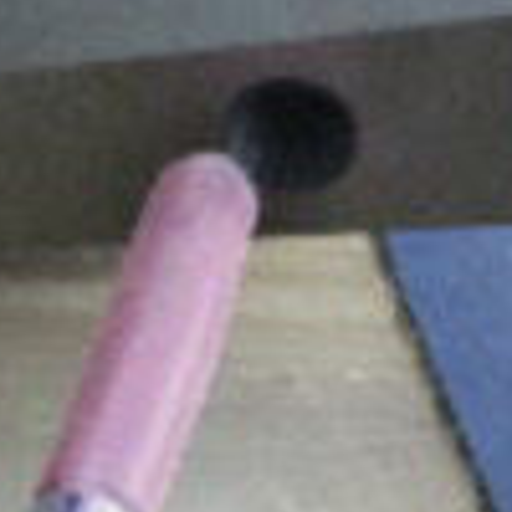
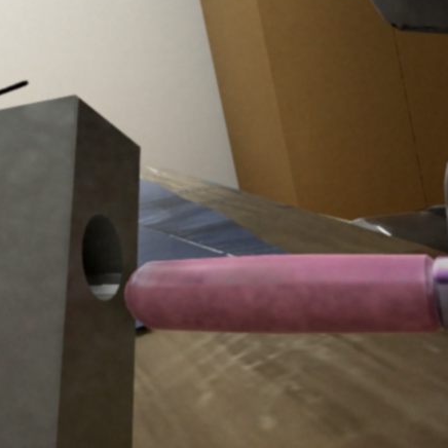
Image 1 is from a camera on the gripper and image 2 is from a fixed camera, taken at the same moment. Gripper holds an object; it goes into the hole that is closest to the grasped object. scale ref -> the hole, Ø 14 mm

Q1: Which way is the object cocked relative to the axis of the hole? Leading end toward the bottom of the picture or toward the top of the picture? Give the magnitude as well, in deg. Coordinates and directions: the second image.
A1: 2 degrees up

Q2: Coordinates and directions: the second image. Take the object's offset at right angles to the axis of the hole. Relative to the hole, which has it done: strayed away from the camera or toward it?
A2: toward
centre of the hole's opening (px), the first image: (288, 137)
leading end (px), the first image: (214, 174)
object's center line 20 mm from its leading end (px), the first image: (163, 315)
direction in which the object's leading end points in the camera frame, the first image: [0.29, -0.78, 0.55]
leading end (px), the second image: (130, 295)
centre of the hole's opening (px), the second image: (102, 256)
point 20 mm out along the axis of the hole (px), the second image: (218, 248)
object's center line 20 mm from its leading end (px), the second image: (255, 294)
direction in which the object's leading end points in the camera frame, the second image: [-0.86, 0.12, 0.50]
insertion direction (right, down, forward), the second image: [-0.86, 0.15, 0.49]
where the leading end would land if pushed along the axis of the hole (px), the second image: (100, 296)
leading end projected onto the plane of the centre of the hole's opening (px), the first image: (225, 141)

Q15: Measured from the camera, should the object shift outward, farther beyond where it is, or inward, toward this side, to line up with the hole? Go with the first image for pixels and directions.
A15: Inward

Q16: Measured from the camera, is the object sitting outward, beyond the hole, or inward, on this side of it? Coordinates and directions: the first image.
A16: Outward

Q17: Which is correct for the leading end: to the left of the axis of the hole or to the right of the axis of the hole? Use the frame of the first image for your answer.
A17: left

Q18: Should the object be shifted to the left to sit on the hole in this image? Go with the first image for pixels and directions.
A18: No
